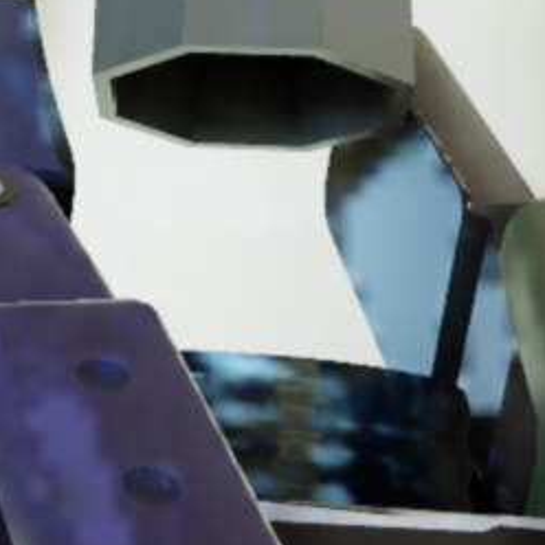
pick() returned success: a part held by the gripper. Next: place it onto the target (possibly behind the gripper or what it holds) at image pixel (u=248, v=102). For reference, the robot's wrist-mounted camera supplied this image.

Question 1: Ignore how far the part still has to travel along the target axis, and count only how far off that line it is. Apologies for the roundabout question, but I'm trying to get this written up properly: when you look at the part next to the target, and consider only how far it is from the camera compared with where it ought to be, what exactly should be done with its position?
Move it closer to the camera
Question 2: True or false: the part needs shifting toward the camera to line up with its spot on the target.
True
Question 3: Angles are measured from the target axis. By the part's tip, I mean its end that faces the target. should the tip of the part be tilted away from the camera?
yes
